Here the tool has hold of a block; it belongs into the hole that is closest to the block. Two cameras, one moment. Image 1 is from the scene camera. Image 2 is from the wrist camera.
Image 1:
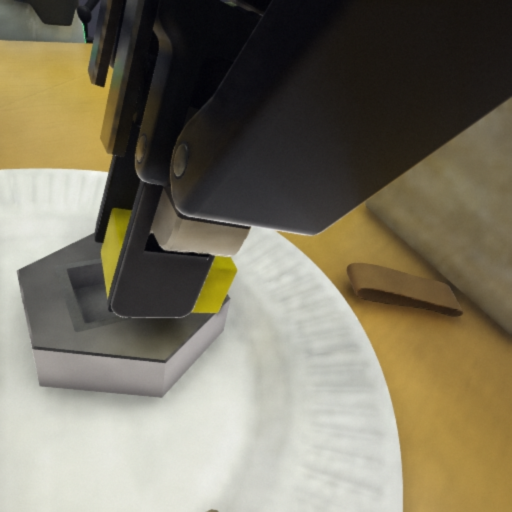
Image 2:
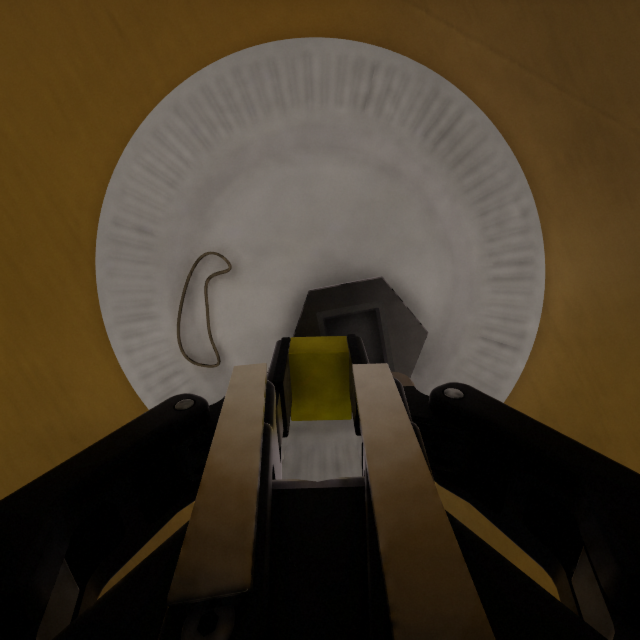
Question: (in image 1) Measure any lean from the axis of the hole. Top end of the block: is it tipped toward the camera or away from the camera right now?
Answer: away

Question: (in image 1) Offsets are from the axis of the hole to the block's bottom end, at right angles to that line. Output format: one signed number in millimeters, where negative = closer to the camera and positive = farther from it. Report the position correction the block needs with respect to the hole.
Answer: 17.4

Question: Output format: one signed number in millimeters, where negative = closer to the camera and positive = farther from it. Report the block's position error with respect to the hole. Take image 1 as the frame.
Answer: -17.4

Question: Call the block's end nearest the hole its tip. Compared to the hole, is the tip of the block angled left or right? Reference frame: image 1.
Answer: Left.

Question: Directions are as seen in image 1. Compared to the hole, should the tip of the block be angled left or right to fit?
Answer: Right.

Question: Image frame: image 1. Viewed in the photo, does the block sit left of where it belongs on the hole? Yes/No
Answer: No

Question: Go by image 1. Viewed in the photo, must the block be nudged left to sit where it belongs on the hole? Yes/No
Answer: Yes

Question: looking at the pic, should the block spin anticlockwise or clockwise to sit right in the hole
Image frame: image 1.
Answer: anticlockwise

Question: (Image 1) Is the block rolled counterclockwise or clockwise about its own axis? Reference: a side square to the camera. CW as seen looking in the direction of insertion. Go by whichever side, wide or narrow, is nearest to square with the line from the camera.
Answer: Counterclockwise
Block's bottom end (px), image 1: [158, 283]
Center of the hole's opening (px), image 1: [127, 283]
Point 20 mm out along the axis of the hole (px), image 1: [127, 237]
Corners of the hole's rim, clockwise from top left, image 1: [65, 268], [160, 252], [188, 298], [84, 323]
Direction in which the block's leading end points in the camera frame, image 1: [-0.38, 0.80, 0.47]
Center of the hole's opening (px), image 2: [356, 346]
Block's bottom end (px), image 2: [320, 368]
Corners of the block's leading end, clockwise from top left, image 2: [290, 336], [348, 335], [348, 397], [293, 398]
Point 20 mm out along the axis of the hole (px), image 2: [362, 355]
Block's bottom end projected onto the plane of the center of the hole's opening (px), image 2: [319, 359]
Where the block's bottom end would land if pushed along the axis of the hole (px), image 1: [156, 318]

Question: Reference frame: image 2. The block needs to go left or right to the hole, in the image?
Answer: Right
